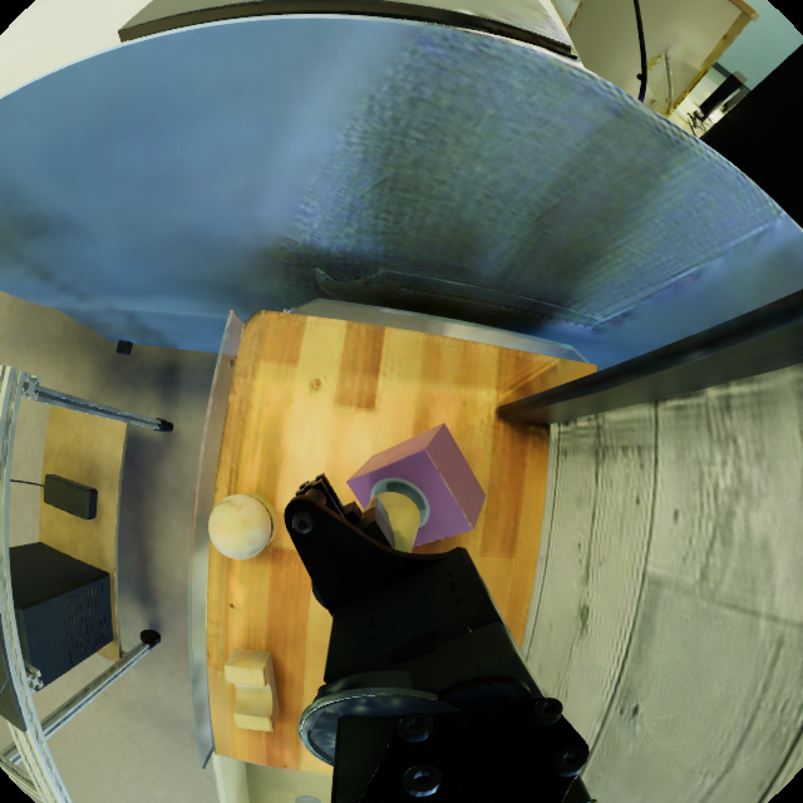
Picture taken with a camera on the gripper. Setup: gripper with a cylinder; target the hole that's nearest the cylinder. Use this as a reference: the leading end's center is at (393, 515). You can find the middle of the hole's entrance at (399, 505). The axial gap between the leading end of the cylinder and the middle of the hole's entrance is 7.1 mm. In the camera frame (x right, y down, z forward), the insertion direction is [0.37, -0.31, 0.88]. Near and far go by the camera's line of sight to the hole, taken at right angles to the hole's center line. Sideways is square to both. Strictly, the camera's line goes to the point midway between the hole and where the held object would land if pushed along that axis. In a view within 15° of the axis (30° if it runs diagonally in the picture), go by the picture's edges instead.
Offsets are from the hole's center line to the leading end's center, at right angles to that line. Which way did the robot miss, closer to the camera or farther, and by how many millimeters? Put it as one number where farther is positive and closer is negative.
+2 mm
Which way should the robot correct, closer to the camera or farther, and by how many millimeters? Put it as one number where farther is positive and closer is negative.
-2 mm
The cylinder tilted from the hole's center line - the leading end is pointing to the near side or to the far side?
far side
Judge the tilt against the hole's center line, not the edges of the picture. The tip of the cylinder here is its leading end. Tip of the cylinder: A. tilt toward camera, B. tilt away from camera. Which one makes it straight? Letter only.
A
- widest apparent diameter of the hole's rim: 56 px
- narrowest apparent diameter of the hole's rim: 42 px
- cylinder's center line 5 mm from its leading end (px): (390, 520)
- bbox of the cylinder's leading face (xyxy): [366, 491, 420, 538]
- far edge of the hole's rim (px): (387, 521)
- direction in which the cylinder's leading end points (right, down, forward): [0.20, -0.25, 0.95]
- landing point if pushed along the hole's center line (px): (398, 508)
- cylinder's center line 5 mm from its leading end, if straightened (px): (389, 521)
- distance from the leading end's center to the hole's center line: 2 mm
